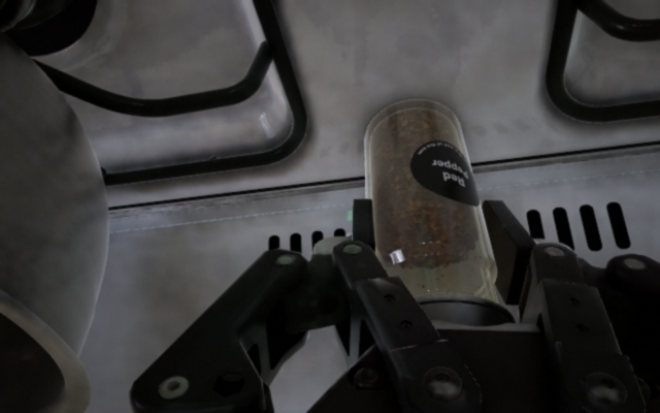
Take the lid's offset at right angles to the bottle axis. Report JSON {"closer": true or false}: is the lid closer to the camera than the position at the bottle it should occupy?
{"closer": false}

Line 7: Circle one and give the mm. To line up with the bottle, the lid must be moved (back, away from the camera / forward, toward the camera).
Forward, toward the camera, 1.8 mm
